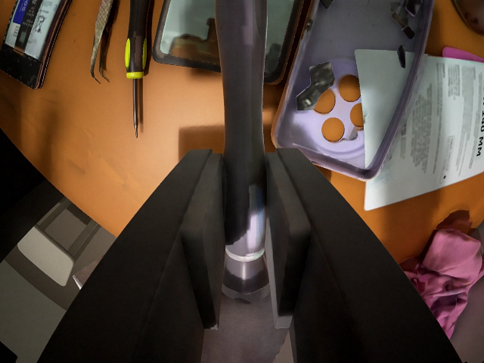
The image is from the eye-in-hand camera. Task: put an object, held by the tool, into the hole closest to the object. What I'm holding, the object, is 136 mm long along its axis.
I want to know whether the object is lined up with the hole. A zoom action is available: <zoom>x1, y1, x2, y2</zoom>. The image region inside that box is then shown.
<zoom>140, 120, 380, 360</zoom>
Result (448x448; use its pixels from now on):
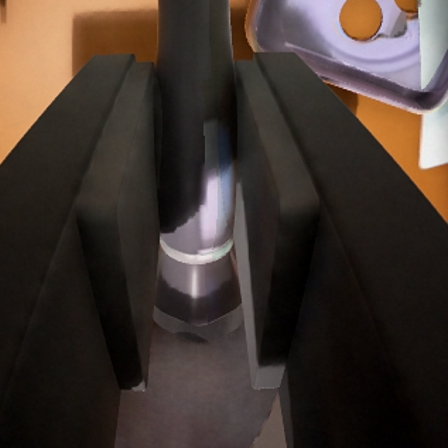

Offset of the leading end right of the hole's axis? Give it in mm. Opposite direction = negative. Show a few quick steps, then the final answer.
Leading end at (197, 294), hole at (197, 303)
Gap along the axis ≈ 3.5 mm
Pushed straight in, it lands at (195, 304)
Its miss has a component of 1.8 px left
Scale that way ≈ 4.95 px/mm
Offset = 1.8 / 4.95 = 0.4 mm
=> -0.4

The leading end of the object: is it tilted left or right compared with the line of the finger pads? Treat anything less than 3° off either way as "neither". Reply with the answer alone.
neither

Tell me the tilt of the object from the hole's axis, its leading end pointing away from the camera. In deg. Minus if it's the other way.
-1

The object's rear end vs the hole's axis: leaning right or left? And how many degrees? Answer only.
left, 8°

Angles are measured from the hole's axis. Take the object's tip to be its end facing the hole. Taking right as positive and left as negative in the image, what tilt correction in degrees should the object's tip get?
-8°

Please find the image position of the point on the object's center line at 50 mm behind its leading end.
(194, 38)

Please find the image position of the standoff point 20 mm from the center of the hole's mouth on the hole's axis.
(211, 233)

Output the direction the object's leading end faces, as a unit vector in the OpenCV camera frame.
[0.02, 0.91, 0.41]

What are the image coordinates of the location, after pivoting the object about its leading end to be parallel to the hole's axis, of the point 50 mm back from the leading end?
(241, 45)

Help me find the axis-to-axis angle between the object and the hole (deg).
8°
